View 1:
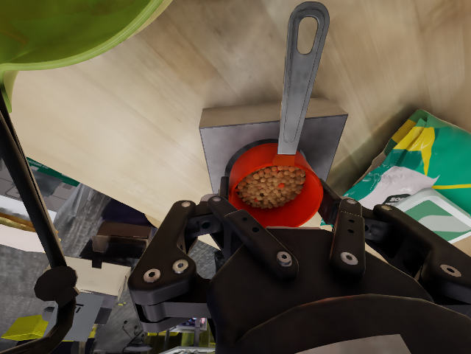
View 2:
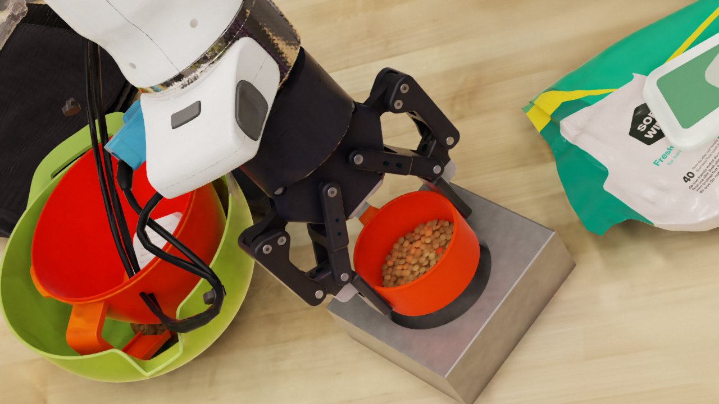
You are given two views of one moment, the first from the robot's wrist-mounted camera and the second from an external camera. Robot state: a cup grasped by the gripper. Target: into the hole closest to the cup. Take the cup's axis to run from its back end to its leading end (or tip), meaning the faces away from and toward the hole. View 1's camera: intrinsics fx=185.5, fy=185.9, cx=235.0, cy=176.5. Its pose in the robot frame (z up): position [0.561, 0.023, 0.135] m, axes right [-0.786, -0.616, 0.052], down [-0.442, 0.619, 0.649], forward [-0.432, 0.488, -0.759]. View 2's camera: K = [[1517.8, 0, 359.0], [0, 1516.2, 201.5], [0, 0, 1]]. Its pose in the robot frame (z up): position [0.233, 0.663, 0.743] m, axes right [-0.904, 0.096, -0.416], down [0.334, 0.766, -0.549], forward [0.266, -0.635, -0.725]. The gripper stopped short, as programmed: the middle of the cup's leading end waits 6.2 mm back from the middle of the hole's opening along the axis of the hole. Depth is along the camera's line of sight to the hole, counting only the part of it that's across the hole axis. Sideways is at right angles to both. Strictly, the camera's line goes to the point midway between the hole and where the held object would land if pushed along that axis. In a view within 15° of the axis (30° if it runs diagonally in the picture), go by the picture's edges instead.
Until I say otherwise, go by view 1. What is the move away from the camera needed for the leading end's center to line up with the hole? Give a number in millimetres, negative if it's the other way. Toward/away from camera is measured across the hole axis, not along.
0.7
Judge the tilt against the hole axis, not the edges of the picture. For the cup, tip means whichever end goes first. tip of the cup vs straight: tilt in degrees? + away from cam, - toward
+7°
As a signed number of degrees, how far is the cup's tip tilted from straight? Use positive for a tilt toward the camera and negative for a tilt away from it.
-7°
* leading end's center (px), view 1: (268,178)
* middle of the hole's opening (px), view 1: (265,175)
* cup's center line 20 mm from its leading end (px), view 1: (272,192)
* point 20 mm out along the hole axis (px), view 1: (269,189)
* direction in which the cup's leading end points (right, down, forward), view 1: [-0.01, -0.57, 0.82]
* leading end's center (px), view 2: (429,267)
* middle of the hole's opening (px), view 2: (433,275)
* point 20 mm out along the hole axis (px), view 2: (421,258)
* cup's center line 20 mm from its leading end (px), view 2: (414,250)
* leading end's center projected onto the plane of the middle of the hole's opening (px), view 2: (433,272)
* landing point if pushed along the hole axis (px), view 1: (267,174)
